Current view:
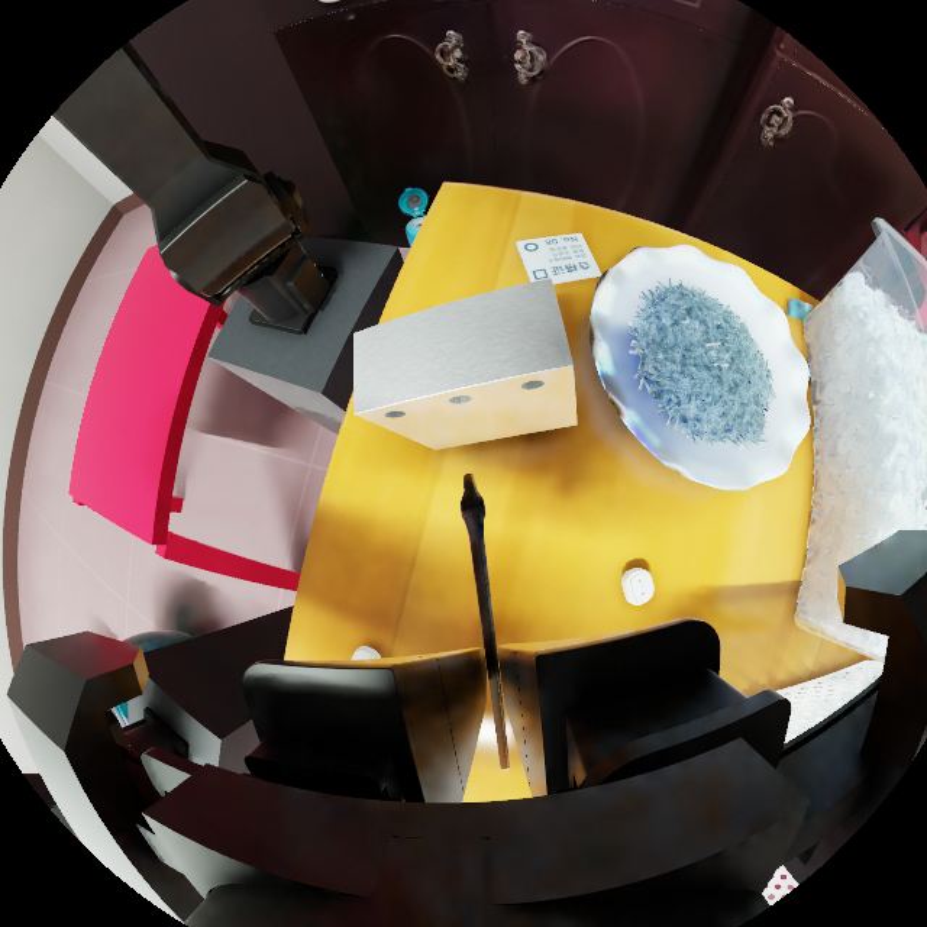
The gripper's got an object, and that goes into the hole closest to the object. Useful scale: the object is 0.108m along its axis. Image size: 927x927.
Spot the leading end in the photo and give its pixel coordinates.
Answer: x=468, y=475
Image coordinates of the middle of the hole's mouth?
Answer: x=460, y=399
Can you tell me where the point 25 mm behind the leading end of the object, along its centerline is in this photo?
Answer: x=476, y=538
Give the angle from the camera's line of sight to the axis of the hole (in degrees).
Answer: 70
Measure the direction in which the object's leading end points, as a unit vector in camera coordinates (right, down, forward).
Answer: [-0.11, -0.88, 0.47]
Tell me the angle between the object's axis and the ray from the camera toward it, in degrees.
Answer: 64
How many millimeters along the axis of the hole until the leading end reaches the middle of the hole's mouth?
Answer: 31 mm
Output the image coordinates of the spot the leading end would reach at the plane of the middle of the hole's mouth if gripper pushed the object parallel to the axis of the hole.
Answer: x=459, y=398
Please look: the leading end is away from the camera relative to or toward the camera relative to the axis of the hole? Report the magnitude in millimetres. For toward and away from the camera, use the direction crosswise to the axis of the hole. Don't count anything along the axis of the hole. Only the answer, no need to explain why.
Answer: 2 mm toward
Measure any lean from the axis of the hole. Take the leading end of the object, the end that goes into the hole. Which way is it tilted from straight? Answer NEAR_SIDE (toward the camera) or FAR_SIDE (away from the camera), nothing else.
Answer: FAR_SIDE
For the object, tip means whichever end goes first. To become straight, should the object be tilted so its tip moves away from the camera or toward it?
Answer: It should be tilted so its tip moves toward the camera.
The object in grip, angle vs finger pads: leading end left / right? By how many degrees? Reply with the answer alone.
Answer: 1 degree left
